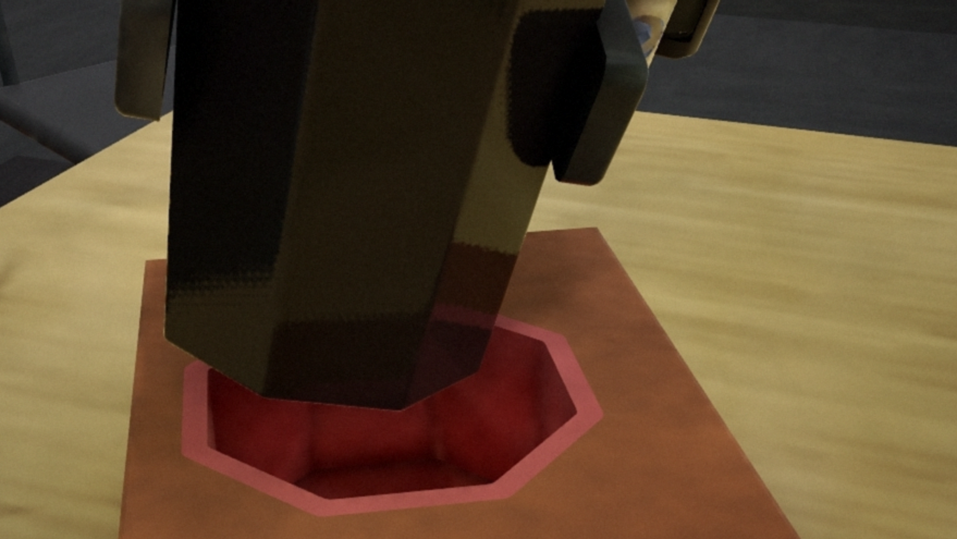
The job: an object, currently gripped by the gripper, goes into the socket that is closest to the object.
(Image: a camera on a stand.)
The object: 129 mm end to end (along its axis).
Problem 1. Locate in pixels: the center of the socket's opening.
[386, 390]

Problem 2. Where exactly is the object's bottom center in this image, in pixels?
[320, 328]

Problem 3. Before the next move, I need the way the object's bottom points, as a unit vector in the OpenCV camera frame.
[-0.20, 0.88, 0.42]

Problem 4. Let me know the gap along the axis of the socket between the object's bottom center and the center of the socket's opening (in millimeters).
8 mm

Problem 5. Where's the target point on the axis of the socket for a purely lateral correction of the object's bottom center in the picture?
[385, 347]

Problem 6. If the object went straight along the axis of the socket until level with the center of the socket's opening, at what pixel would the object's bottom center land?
[322, 371]

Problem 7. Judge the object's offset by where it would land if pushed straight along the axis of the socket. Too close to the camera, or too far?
Too far.

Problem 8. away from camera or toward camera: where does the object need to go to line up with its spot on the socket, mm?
toward camera, 7 mm

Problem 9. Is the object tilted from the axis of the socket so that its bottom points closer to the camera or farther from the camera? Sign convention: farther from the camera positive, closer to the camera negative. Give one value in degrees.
-1

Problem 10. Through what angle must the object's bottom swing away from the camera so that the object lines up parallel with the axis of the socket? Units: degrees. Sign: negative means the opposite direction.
+1

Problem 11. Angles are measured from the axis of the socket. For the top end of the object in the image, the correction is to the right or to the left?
left

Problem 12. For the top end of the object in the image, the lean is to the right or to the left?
right

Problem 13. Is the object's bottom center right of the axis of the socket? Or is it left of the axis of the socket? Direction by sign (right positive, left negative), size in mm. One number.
-10

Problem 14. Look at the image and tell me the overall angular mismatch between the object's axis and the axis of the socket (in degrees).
12 degrees
